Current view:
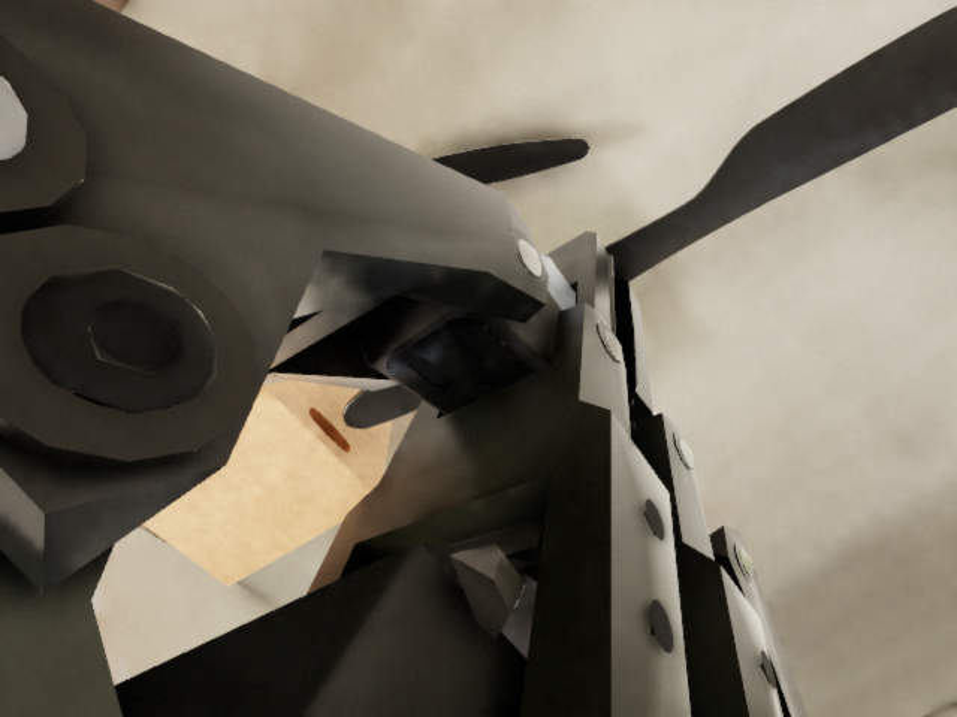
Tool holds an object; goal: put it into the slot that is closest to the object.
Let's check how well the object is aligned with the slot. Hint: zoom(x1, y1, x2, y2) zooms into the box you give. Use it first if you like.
zoom(260, 360, 410, 510)
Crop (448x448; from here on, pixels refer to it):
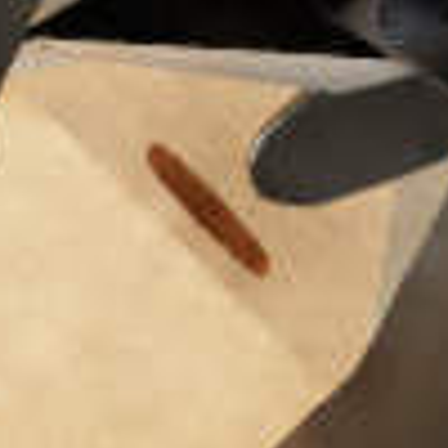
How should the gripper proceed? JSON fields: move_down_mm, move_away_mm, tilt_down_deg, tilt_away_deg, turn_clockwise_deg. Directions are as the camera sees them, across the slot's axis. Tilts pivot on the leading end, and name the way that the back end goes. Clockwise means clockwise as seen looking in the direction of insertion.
{"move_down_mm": -0.4, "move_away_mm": -0.1, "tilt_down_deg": -1, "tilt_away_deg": 5, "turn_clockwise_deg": 0}
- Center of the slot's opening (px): (209, 211)
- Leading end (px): (259, 185)
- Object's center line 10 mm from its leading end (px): (351, 131)
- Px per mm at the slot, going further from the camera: 6.2
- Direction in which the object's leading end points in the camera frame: [-0.82, 0.48, 0.32]
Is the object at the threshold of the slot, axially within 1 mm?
No
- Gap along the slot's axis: 0.005 m
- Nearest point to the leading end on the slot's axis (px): (256, 181)
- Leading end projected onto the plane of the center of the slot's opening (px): (213, 215)
